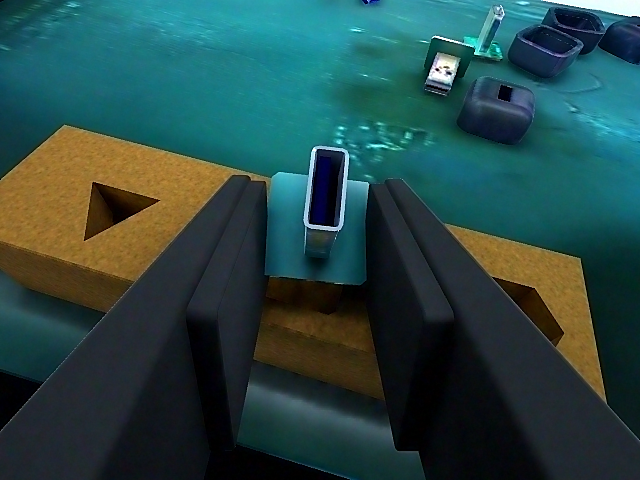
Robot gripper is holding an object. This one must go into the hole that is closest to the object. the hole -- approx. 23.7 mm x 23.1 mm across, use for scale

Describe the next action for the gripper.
Tilt the object's upper end 20° to the far side, pivoting on its lower end. Turn it 11° clockwise, as seen from its upper end. Shift the object 3.3 mm left. Then slide it straight in.

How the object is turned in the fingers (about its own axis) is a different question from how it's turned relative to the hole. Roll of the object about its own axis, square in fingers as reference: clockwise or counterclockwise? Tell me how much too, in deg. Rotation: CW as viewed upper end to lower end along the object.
Clockwise, 5°

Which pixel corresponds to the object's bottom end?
(317, 230)

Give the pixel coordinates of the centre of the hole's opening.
(300, 259)

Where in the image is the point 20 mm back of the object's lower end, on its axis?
(323, 193)

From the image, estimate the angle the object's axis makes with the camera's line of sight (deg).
17°

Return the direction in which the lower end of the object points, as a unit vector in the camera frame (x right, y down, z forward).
[-0.06, 0.26, 0.96]

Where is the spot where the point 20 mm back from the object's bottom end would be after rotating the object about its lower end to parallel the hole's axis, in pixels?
(325, 158)

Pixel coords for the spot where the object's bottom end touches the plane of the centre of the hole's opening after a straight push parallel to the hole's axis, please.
(314, 260)
